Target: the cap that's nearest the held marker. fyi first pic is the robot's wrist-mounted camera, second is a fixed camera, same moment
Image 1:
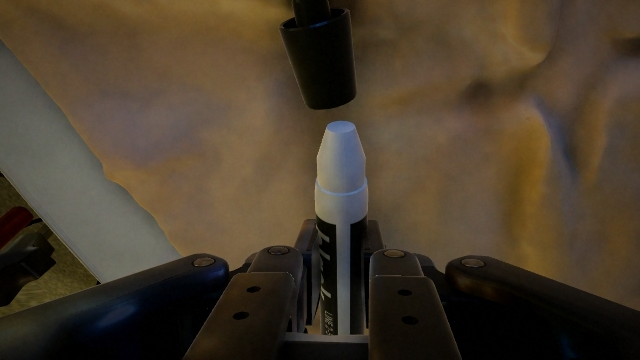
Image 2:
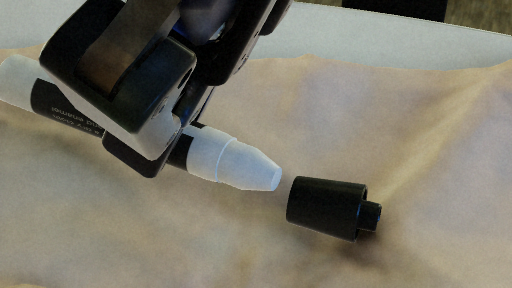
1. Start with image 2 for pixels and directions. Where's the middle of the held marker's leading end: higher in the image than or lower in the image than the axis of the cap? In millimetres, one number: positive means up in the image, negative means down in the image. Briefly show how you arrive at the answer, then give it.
Leading end at [276, 179], cap at [292, 199]
Gap along the axis ≈ 4.9 mm
Pushed straight in, it lands at [291, 182]
Its miss has a component of 15.8 px up in the image
Scale that way ≈ 3.09 px/mm
Offset = 15.8 / 3.09 = 5.1 mm
Final answer: 5.1
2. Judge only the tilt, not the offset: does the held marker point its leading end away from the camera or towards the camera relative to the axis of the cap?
towards
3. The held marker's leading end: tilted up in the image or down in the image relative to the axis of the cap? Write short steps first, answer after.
Leading end at [276, 179]
50 mm back along its center line: [145, 129]
If it were straight, that would be at [132, 148]
The difference has a component of 21.6 px up in the image
At about 2.96 px/mm, that's 21.6 / 2.96 = 7.3 mm
Its back end leans asin(7.3 / 50) = 8° that way, so its leading end points down in the image
Final answer: down
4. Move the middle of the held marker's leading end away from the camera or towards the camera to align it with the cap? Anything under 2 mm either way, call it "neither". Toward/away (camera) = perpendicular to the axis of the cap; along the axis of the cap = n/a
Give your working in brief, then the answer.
Image 2: leading end at [276, 179], cap at [292, 199]
Image 1: leading end at [340, 126], cap at [331, 98]
Let g be the gap along the axis, d the offset away from image 2's camera, and s the offset downward in image 2
s ≈ -5.1 mm
In image 2 it looks 6.4 mm out along the axis: 0.98 g - 0.17 d = 6.4
In image 1 it looks 1.0 mm across the axis (right is positive): -0.59 d + 0.81 s = 1.0
Solving: g = 5.0 mm, d = -8.7 mm
Final answer: away
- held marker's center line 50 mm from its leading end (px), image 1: [341, 257]
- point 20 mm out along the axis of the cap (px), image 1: [343, 155]
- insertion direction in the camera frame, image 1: [-0.22, -0.82, -0.53]
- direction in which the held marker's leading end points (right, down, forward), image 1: [-0.04, -0.84, -0.54]
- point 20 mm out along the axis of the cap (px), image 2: [234, 186]
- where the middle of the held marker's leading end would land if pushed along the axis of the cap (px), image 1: [337, 110]
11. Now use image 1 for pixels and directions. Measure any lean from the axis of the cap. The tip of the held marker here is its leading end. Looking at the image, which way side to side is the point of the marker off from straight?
Right
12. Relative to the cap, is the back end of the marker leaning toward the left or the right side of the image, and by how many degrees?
Toward the left side, 11 degrees
